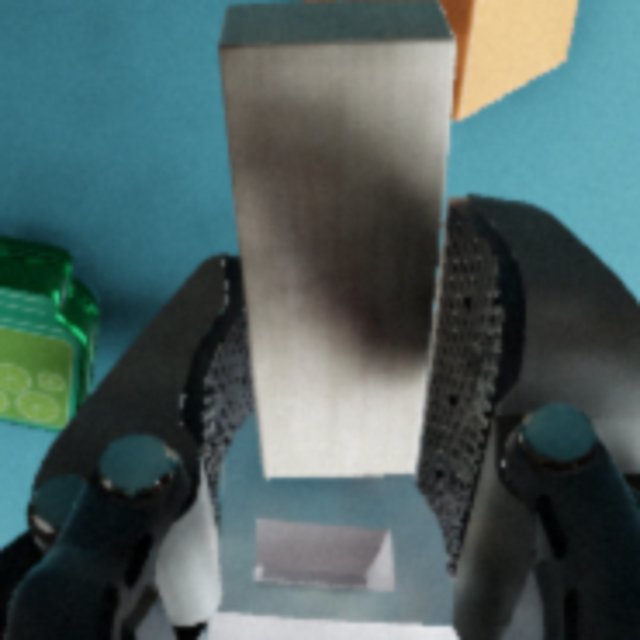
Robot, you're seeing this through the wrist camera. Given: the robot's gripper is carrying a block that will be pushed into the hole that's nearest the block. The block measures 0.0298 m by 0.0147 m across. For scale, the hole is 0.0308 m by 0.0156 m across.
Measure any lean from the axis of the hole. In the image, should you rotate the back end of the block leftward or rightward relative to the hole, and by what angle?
Rightward, 12°
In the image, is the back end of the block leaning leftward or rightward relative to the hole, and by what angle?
Leftward, 12°
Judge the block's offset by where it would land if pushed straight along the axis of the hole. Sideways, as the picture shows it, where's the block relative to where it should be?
Too far left
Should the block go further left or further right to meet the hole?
right
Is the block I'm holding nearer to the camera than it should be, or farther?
It's farther than it should be.
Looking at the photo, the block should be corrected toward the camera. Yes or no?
Yes
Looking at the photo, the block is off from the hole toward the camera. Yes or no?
No
